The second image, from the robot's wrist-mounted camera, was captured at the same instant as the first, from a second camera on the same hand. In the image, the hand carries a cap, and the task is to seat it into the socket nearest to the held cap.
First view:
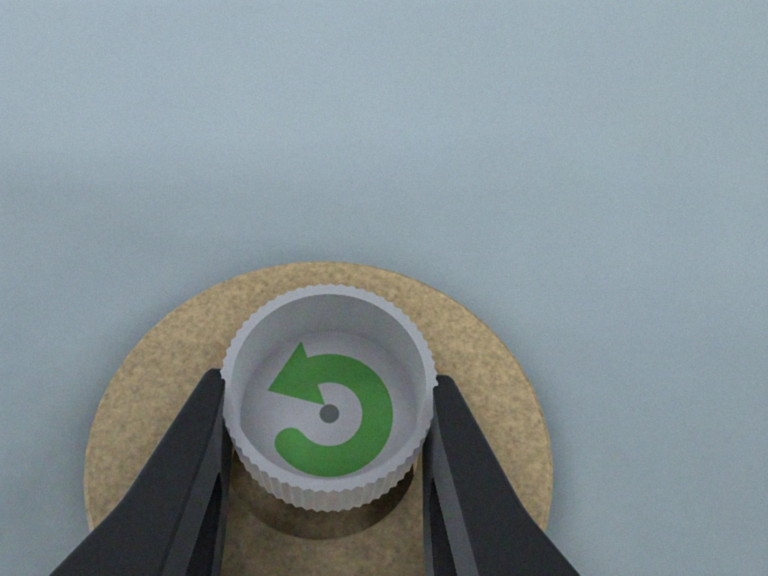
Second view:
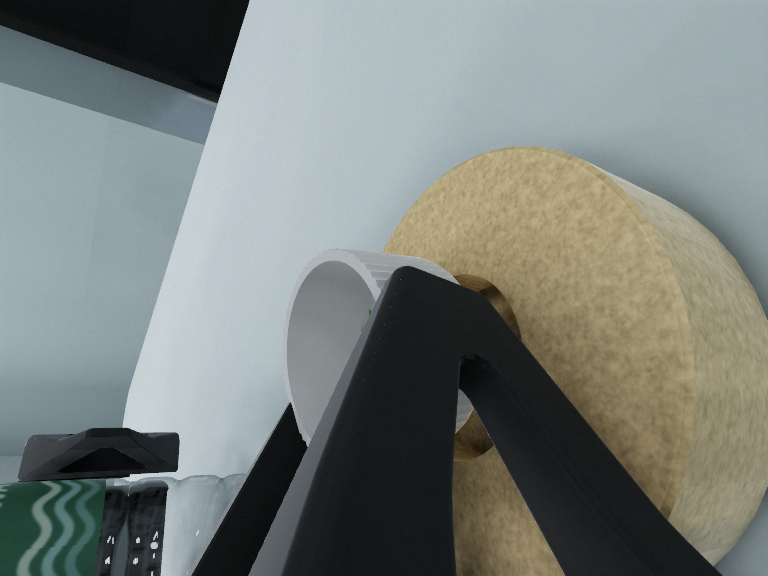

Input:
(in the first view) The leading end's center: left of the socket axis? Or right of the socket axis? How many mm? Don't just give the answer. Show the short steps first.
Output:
Leading end at (329, 416), socket at (322, 445)
Gap along the axis ≈ 8.2 mm
Pushed straight in, it lands at (329, 439)
Its miss has a component of 7.0 px right
Scale that way ≈ 5.97 px/mm
Offset = 7.0 / 5.97 = 1.2 mm
So: right, 1.2 mm
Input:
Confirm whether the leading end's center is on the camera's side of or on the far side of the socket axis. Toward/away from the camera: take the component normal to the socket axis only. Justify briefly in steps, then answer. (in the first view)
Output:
The first view: leading end at (329, 416), socket at (322, 445)
The second view: leading end at (416, 350), socket at (452, 363)
Let g be the gap along the axis, d the offset away from the first view's camera, and s the offset to the right in the first view
s ≈ 1.2 mm
In the first view it looks 4.5 mm out along the axis: 0.42 g + 0.91 d - 0.01 s = 4.5
In the second view it looks 6.1 mm out along the axis: 0.77 g + 0.38 d - 0.52 s = 6.1
Solving: g = 8.1 mm, d = 1.2 mm
So: far side
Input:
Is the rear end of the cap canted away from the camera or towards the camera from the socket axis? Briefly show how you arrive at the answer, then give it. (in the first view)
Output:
If it were straight, the cap would be seen about 27° from end-on
It's seen about 17° from end-on
Its rear end leans 27 - 17 = 10° towards the camera, so its leading end points away from the camera
So: towards
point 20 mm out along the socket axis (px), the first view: (321, 387)
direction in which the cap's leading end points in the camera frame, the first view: [-0.05, 0.42, 0.91]
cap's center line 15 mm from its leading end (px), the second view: (340, 355)
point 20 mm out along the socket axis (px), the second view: (352, 353)
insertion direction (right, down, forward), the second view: [0.85, 0.17, 0.50]
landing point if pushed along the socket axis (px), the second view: (454, 354)
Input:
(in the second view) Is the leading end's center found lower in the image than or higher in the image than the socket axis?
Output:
higher
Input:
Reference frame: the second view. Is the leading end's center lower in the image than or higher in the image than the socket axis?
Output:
higher
